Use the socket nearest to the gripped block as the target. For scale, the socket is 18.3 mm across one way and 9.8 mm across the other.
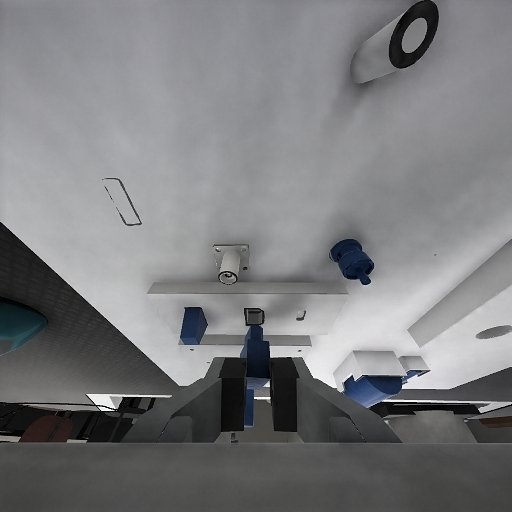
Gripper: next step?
Roll the gripped block 15° counterclockwise, as seen from its rear end. Then push it straight in.
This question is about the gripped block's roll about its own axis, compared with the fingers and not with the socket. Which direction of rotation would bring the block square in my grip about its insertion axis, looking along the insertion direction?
Counterclockwise
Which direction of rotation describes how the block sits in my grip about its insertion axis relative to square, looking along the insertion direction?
Clockwise
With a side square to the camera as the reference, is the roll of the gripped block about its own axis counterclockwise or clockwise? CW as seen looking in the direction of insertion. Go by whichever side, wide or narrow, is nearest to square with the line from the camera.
Clockwise
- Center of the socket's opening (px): (254, 317)
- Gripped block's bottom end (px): (253, 332)
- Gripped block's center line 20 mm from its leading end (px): (253, 372)
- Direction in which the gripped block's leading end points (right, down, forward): [0.00, -0.64, 0.77]
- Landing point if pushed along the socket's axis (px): (254, 317)
